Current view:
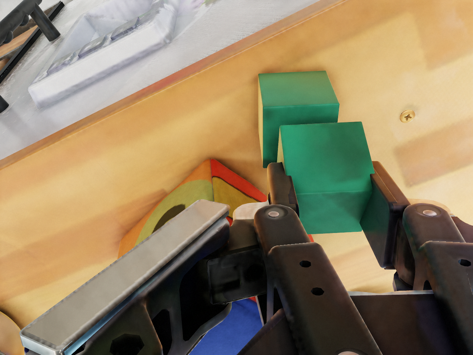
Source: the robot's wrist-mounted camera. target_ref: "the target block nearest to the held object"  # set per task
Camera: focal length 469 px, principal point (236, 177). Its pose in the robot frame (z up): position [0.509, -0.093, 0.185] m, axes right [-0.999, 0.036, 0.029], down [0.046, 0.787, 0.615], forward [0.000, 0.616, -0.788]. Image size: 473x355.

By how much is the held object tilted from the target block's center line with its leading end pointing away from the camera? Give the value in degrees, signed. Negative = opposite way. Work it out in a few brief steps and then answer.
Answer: If it were straight, the held object would be seen about 36° from end-on
It's seen about 54° from end-on
Its rear end leans 54 - 36 = 18° away from the camera, so its leading end points towards the camera
Answer: -18
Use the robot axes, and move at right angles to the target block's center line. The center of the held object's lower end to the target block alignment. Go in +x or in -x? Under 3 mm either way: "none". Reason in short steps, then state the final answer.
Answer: Move right ≈ -5.1 mm, along [-0.96, -0.27, 0.00]
Move away from the camera ≈ 0.0 mm, along [-0.27, 0.96, 0.00]
x: -5.1 × -0.96 + 0.0 × -0.27 = 4.9 mm
Answer: +x
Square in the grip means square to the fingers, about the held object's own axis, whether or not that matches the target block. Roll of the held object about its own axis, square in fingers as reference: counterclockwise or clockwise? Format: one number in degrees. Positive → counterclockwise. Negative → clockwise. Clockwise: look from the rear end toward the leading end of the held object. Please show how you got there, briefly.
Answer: Across its leading end, its midline runs from (277, 149) to (354, 145)
Square in the fingers, that would run from (277, 149) to (354, 145)
So it's rolled about 0°
Answer: 0
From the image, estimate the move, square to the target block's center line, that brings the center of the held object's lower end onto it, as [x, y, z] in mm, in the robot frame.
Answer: [5.0, 1.3, 0.0]
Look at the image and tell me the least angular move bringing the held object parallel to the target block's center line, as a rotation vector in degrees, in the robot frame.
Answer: [18, 0, 0]
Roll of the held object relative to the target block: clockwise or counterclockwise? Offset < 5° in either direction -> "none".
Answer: none
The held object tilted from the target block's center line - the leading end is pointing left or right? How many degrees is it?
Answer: Right, 4°
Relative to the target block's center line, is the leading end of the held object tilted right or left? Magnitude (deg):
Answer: Right, 4°
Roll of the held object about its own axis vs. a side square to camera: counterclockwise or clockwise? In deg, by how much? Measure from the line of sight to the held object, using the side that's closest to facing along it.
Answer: Clockwise, 12°
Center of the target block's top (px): (299, 137)
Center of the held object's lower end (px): (316, 147)
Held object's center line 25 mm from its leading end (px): (326, 204)
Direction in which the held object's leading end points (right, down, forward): [-0.04, -0.83, 0.56]
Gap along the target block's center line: 9.3 mm
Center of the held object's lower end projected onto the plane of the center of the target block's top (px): (312, 134)
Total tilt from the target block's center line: 18°
